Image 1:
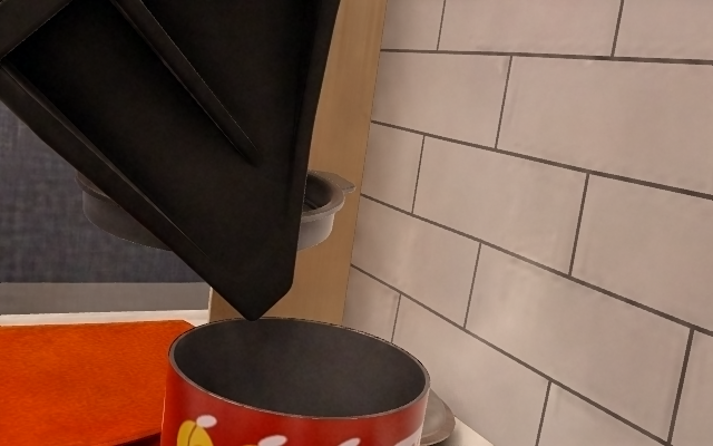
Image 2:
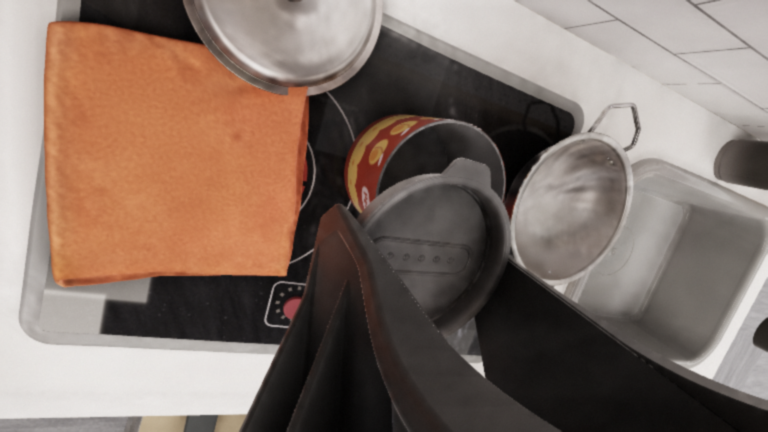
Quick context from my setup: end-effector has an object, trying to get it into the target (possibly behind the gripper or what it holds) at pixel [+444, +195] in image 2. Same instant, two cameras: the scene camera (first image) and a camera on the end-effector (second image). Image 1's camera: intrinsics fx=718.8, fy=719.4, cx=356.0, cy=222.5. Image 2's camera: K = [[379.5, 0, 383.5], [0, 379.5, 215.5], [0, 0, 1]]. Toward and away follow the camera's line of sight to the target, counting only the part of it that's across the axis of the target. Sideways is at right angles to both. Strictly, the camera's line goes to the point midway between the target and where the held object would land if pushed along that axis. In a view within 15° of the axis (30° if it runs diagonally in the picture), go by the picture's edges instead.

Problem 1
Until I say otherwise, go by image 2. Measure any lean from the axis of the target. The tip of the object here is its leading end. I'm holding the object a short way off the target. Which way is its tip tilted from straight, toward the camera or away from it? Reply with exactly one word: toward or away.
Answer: toward
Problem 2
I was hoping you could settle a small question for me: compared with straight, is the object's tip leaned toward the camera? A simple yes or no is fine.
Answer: Yes
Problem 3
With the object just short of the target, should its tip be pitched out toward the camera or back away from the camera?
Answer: Back away from the camera
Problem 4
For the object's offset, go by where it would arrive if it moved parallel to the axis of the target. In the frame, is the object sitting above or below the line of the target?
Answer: Below
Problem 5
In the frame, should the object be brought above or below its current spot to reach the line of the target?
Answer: Above
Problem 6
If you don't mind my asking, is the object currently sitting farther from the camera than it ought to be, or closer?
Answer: closer
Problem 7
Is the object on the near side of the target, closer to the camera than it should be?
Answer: Yes
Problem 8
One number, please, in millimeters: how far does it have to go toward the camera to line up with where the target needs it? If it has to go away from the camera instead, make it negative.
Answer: -14.3 mm
